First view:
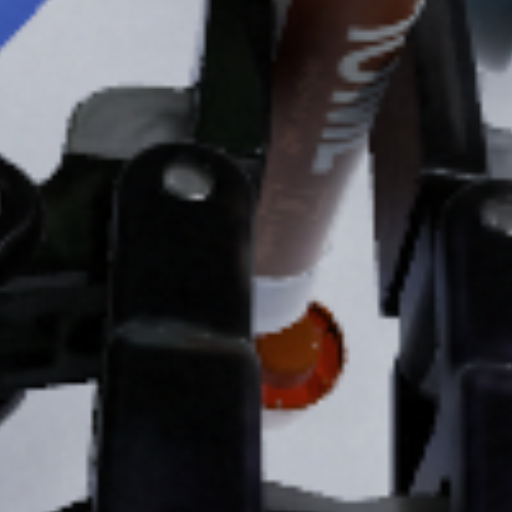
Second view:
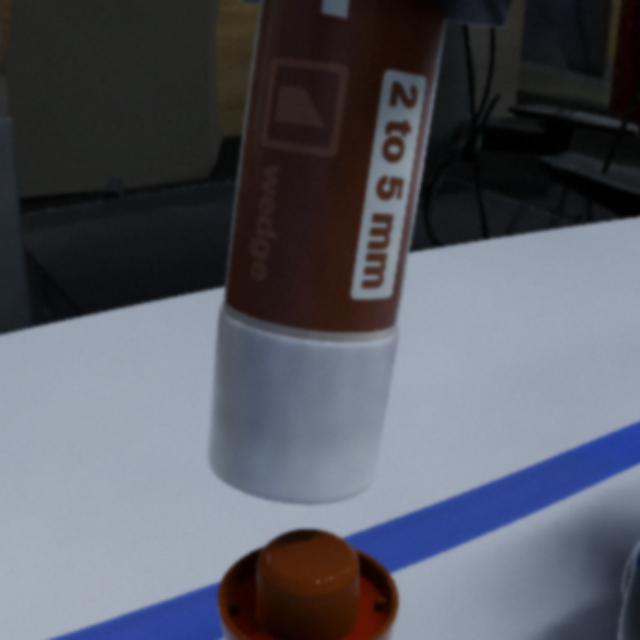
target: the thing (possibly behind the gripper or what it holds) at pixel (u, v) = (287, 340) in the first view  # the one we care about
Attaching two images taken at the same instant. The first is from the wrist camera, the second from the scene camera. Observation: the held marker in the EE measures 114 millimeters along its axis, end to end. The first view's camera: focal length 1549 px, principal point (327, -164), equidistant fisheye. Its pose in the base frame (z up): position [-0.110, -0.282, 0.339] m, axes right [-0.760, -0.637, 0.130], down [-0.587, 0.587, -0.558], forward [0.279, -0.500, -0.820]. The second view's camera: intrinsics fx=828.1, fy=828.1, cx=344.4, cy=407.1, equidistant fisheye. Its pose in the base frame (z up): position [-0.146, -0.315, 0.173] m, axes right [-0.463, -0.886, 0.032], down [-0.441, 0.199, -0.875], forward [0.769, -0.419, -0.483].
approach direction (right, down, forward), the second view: [-0.03, 0.88, 0.48]
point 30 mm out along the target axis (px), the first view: (312, 278)
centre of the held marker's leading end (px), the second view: (290, 465)
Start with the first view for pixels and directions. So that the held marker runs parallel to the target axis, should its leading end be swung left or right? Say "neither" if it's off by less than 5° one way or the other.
neither
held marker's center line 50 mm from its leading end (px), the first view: (312, 87)
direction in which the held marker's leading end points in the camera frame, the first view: [-0.18, 0.68, 0.71]
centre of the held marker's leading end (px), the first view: (252, 279)
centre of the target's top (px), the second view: (308, 553)
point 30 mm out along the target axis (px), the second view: (311, 264)
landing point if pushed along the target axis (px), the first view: (249, 288)
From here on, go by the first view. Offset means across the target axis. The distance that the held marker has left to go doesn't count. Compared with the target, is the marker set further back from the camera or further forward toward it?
Further back
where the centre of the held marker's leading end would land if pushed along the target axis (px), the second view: (290, 499)
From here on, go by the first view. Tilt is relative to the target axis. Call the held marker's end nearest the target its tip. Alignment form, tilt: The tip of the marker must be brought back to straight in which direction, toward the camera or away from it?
The tip must be brought back 10° away from the camera.
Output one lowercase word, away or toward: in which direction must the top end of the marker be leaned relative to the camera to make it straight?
toward
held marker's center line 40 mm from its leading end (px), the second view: (343, 78)
